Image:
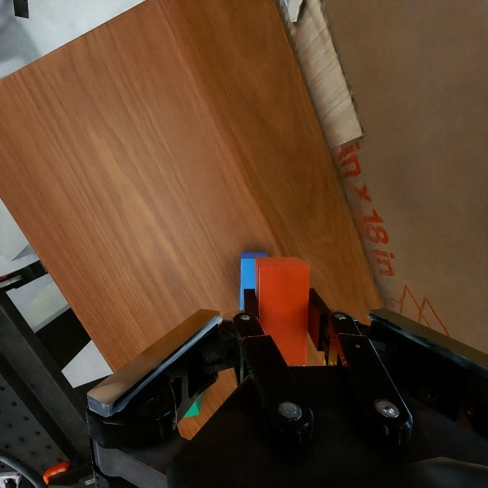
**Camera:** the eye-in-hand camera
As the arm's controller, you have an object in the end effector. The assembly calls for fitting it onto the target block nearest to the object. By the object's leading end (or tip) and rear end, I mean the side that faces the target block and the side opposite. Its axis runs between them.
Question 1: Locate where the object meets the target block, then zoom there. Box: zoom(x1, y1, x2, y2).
zoom(190, 120, 430, 360)
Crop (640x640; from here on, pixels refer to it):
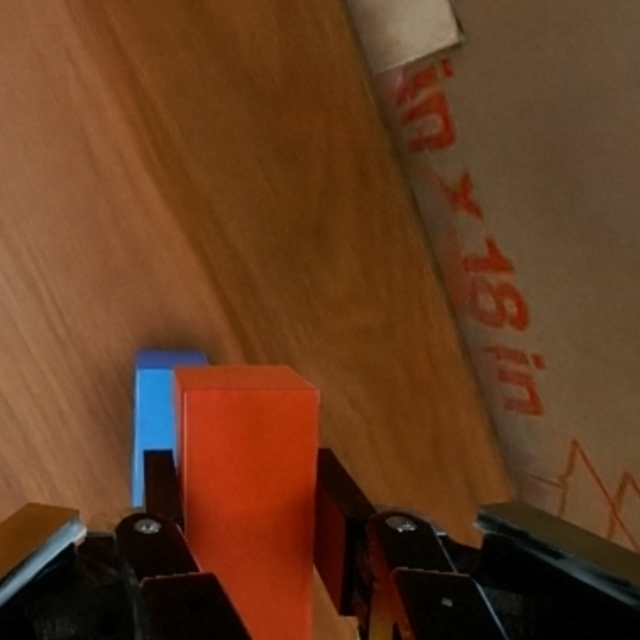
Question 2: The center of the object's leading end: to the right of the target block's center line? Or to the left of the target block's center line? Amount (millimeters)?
15.5 mm right
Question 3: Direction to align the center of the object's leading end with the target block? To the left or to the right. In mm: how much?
15.5 mm left
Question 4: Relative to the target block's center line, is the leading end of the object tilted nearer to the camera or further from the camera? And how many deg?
6° further
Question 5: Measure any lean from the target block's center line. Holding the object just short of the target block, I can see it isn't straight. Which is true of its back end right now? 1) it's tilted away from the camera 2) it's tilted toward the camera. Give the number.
2
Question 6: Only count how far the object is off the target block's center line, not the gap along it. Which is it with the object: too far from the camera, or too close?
Too close to the camera, 22.6 mm.
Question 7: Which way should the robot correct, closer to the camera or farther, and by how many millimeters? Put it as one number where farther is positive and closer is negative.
+22.6 mm
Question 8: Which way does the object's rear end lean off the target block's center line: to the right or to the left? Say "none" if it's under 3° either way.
none
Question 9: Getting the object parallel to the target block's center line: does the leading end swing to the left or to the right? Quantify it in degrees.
2° right
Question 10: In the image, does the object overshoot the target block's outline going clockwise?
No.
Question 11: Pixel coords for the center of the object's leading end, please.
(228, 479)
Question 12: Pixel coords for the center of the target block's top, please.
(170, 443)
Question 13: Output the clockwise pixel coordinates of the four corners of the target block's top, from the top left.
(135, 367), (212, 369), (204, 516), (131, 514)
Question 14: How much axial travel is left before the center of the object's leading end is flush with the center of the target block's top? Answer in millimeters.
86.1 mm
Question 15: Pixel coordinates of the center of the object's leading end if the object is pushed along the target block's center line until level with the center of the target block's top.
(200, 381)
